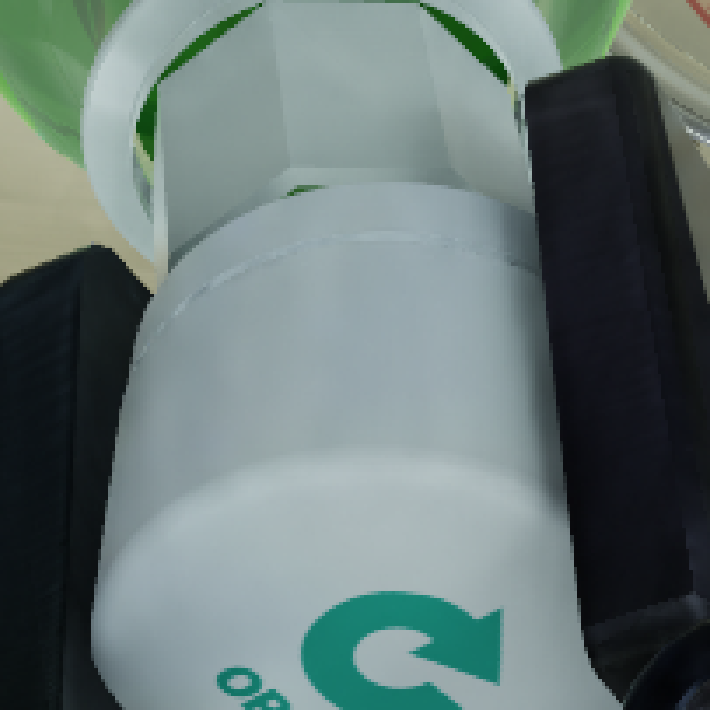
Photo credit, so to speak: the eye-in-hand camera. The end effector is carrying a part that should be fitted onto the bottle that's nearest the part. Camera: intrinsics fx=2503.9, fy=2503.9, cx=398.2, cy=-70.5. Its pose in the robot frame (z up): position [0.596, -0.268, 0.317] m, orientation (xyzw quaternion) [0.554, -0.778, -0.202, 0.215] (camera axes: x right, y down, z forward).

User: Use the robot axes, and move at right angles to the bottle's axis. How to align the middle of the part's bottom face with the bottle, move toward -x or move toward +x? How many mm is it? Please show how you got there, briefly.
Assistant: Move to the right ≈ -1.6 mm, along [-0.20, -0.98, 0.00]
Move further from the camera ≈ 3.0 mm, along [-0.98, 0.20, 0.00]
x: -1.6 × -0.2 + 3.0 × -0.98 = -2.6 mm
Final answer: -x, 2.6 mm

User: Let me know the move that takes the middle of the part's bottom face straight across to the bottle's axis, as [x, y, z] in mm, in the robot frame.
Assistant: [-2.6, 2.2, 0.0]

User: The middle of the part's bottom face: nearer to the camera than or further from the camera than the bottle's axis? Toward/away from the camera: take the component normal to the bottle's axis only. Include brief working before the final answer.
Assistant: Leading end at (392, 379), bottle at (355, 315)
Gap along the axis ≈ 9.0 mm
Pushed straight on, it lands at (375, 274)
Its miss has a component of 37.2 px nearer to the camera
Scale that way ≈ 12.32 px/mm
Offset = 37.2 / 12.32 = 3.0 mm
Final answer: nearer

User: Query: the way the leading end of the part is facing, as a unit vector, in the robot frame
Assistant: [-0.04, -0.13, -0.99]

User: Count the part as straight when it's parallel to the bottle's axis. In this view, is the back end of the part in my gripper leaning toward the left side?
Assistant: Yes

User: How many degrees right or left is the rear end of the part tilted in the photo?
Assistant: 8° left.

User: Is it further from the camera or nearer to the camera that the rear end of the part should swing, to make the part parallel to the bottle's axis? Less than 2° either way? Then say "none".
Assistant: none

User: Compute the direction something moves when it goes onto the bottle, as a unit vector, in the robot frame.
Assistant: [0.00, 0.00, -1.00]
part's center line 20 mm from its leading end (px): (379, 657)
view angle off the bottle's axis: 43°
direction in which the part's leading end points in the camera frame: [0.03, -0.55, 0.83]
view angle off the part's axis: 44°
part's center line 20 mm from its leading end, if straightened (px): (434, 656)
